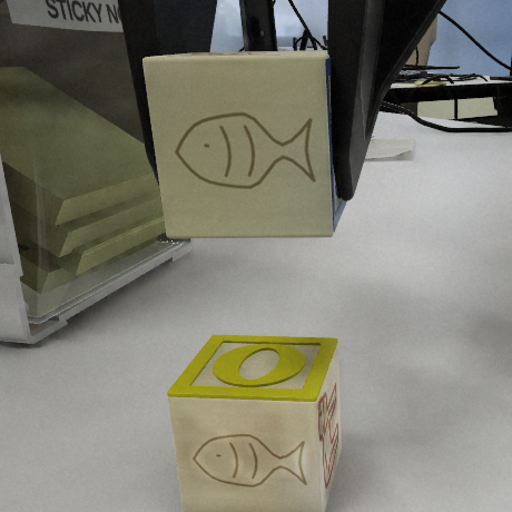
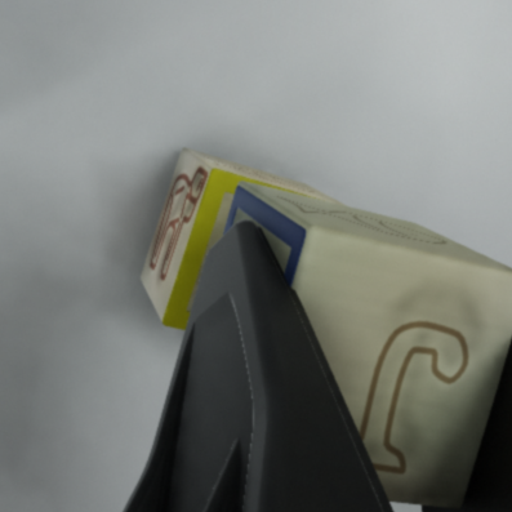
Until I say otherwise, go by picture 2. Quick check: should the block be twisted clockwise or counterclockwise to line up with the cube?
clockwise
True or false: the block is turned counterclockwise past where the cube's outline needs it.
True
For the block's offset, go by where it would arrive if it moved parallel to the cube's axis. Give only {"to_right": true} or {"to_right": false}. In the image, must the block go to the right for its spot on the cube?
{"to_right": true}
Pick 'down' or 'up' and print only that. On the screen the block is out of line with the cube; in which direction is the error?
up
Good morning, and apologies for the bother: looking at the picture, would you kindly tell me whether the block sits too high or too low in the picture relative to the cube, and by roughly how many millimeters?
Too high, by 4.1 mm
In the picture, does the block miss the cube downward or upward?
It misses upward in the picture.
